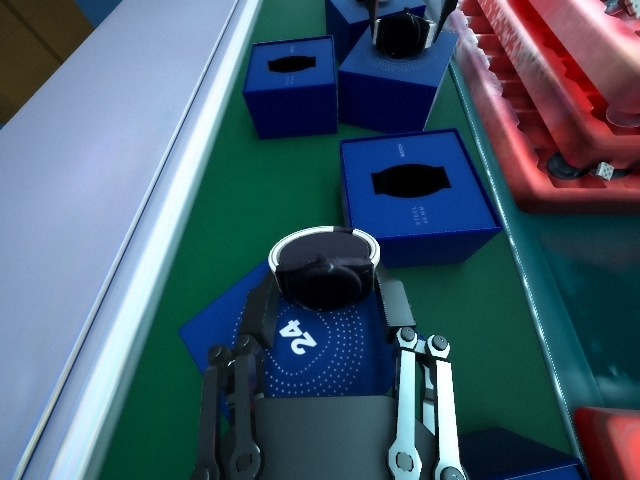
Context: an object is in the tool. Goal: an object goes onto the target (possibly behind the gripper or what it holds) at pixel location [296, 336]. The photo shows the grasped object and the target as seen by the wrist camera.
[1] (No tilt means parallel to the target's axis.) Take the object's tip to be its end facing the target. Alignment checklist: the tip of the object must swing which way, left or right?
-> left
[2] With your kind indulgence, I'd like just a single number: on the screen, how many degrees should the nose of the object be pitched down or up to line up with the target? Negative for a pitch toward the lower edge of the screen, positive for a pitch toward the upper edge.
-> +24°
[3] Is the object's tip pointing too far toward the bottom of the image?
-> Yes
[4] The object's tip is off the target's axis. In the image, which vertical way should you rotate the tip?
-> Up
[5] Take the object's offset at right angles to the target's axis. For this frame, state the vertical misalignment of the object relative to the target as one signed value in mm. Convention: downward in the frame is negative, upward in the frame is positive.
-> +16.0 mm
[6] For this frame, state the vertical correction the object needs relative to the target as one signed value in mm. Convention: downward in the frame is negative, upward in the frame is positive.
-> -16.0 mm
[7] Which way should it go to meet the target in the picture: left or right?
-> Left
